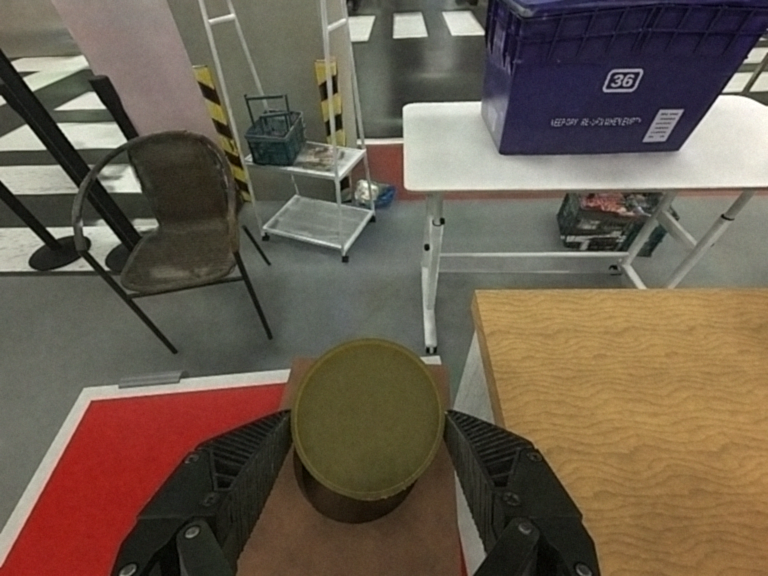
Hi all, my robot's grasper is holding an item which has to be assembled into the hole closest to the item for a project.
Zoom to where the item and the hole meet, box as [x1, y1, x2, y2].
[240, 296, 520, 576]
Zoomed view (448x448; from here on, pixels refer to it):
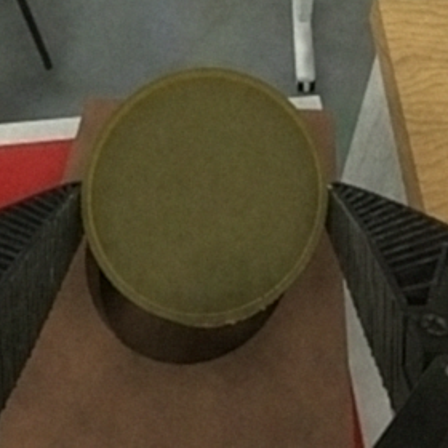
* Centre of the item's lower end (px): (209, 206)
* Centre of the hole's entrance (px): (189, 239)
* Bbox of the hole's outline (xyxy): [85, 143, 293, 364]
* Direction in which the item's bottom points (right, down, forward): [0.00, 0.55, 0.83]
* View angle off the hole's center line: 19°
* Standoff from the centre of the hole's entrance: 7.6 mm
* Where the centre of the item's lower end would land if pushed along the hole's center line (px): (210, 214)
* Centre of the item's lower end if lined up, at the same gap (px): (187, 232)
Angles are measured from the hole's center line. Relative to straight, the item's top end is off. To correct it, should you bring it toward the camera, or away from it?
away
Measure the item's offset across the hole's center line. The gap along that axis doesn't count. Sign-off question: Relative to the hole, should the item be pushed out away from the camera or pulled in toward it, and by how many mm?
In toward the camera, 6.6 mm
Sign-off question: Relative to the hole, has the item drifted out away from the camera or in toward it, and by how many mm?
Out away from the camera, 6.6 mm
